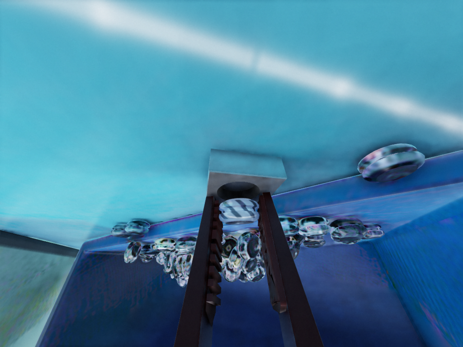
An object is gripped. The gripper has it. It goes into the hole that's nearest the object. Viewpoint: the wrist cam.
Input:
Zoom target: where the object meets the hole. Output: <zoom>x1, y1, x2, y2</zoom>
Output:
<zoom>190, 140, 290, 240</zoom>
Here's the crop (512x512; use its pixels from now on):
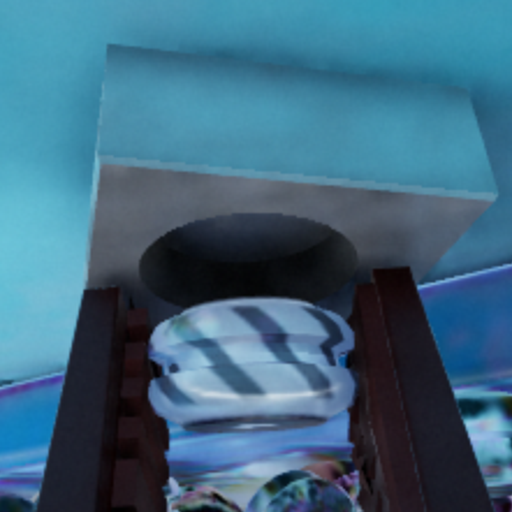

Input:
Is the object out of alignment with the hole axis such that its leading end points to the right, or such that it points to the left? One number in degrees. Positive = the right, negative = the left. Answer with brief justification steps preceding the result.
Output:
Leading end at (248, 312)
10 mm back along its center line: (253, 406)
If it were straight, that would be at (252, 402)
The difference has a component of 0.7 px to the right
At about 9.57 px/mm, that's 0.7 / 9.57 = 0.1 mm
Its tail end leans asin(0.1 / 10) = 1° that way, so its leading end points to the left
So: -1

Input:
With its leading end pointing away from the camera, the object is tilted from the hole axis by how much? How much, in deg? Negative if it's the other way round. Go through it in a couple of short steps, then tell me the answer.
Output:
If it were straight, the object would be seen about 66° from end-on
It's seen about 77° from end-on
Its tail end leans 77 - 66 = 11° further from the camera, so its leading end points nearer to the camera
So: -11

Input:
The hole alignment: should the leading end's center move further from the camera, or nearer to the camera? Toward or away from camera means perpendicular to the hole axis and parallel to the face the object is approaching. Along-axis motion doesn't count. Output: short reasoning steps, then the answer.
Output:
Leading end at (248, 312), hole at (248, 270)
Gap along the axis ≈ 2.3 mm
Pushed straight in, it lands at (247, 294)
Its miss has a component of 23.4 px further from the camera
Scale that way ≈ 4.09 px/mm
Offset = 23.4 / 4.09 = 5.7 mm
So: Nearer
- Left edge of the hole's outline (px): (139, 275)
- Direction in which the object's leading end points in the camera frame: [-0.04, -0.91, 0.41]
